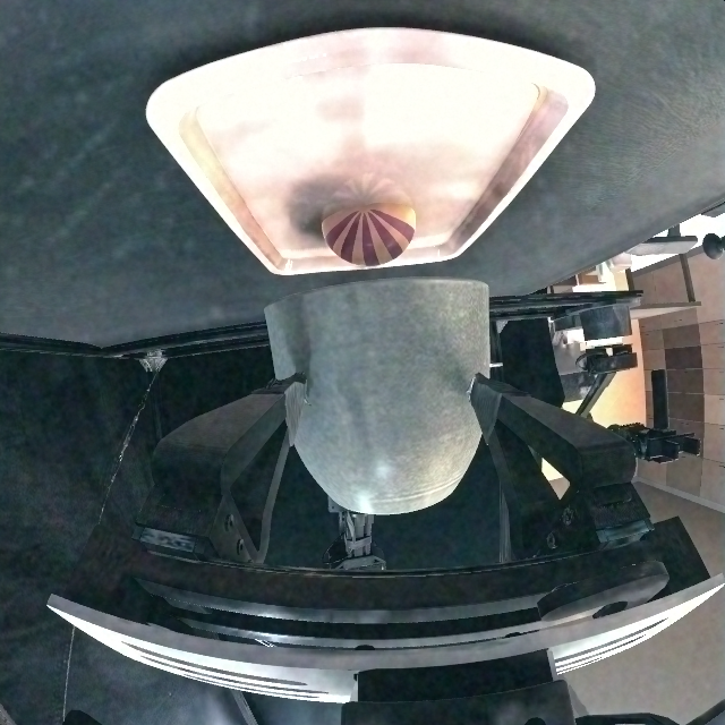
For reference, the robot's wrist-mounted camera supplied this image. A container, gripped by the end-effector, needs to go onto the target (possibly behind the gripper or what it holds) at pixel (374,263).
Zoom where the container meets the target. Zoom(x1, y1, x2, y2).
zoom(170, 150, 530, 510)
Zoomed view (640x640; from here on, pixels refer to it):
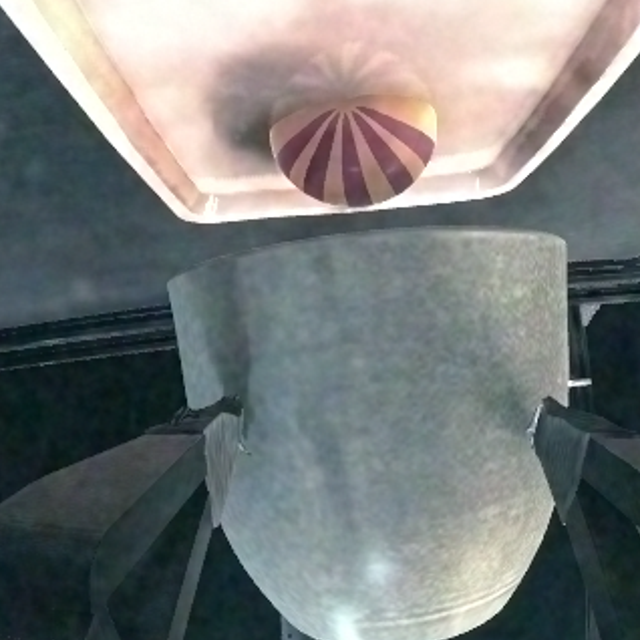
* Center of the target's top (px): (363, 202)
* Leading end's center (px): (368, 260)
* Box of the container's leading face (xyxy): [169, 222, 563, 286]
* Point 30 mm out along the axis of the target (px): (373, 290)
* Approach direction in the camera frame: [-0.11, -0.99, 0.03]
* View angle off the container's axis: 83.0°
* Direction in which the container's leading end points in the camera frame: [-0.09, -0.99, -0.06]
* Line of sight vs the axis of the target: 73.0°
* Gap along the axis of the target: 21 mm
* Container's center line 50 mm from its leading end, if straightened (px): (386, 418)
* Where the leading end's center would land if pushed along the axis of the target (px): (360, 197)
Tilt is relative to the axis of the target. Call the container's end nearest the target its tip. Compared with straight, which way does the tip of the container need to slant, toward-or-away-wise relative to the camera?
Away from the camera
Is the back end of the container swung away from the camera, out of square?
Yes
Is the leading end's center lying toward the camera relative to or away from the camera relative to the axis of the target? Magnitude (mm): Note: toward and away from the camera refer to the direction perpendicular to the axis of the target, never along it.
Hard to tell from this view: probably between 15 mm toward and 4 mm toward. I'd look again from closer, or from another side.
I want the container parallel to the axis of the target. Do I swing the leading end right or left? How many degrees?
Left, 1.2°
